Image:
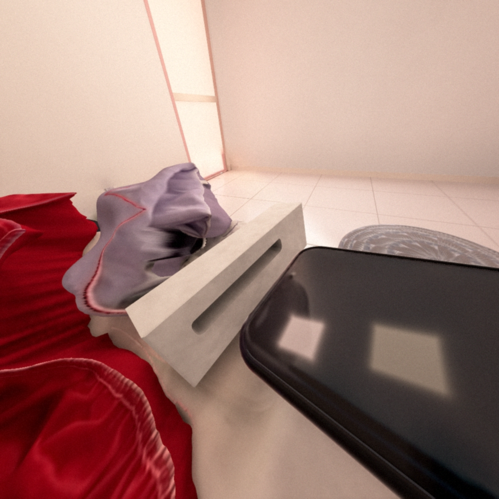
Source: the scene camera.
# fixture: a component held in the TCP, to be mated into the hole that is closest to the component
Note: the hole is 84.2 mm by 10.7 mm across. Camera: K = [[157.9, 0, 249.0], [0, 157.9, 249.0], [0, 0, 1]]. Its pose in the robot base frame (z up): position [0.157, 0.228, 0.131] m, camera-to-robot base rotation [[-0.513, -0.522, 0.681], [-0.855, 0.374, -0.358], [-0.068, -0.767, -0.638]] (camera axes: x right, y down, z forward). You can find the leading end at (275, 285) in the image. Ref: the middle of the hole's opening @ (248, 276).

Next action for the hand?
Move the component 4.9 mm toward the camera. Then push it straight in.
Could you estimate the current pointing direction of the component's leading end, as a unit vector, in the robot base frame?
[0.90, 0.35, -0.26]
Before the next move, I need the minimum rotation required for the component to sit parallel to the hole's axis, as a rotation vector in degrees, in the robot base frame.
[0, 1, 0]
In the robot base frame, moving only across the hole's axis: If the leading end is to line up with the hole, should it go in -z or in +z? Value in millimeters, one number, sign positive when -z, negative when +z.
-3.5
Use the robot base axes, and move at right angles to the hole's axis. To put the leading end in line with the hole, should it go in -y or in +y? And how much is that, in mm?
+y, 3.5 mm
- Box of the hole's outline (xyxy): [189, 237, 282, 338]
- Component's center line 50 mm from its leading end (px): (386, 323)
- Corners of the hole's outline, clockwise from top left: (189, 325), (280, 237), (282, 248), (199, 338)
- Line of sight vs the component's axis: 61.2 deg
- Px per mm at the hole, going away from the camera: 1.0
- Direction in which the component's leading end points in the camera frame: [-0.74, -0.14, 0.65]
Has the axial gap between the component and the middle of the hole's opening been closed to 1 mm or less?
No
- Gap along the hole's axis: 17.3 mm
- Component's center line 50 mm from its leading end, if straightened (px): (386, 322)
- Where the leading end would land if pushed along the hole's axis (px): (253, 277)
